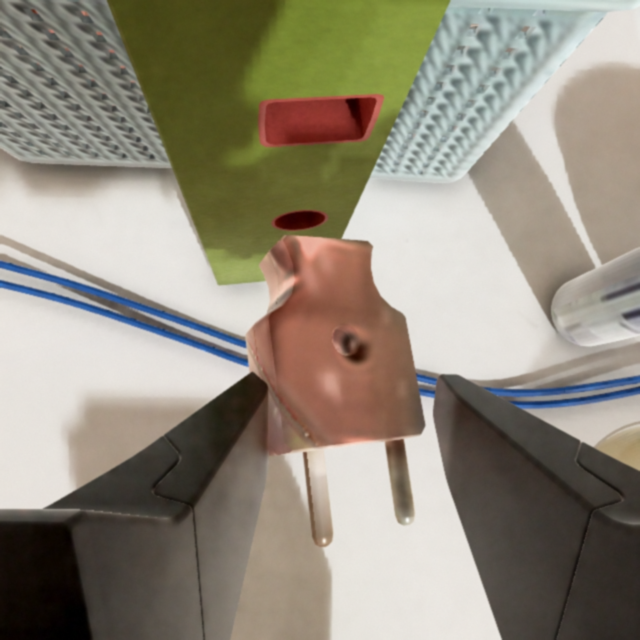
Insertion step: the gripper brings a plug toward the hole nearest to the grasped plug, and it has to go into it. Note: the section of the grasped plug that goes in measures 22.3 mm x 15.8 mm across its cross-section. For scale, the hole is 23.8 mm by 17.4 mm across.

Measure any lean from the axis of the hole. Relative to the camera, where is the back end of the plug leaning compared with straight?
Toward the camera
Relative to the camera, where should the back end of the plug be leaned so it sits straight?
Away from the camera
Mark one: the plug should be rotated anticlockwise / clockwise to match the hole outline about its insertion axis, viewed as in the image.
anticlockwise
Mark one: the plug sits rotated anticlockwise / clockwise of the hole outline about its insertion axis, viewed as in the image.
clockwise
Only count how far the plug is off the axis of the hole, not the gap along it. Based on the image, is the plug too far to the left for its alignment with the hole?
Yes
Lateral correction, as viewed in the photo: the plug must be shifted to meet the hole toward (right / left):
Right
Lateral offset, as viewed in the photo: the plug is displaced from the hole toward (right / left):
Left
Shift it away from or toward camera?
Toward
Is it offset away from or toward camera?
Away
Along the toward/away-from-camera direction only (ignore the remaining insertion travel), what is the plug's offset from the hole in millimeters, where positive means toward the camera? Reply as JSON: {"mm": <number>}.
{"mm": -3.1}
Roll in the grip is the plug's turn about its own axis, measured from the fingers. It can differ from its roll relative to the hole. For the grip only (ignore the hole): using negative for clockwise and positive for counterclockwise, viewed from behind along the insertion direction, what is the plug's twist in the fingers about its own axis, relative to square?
-23°
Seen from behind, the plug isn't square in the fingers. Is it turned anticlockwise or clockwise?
clockwise
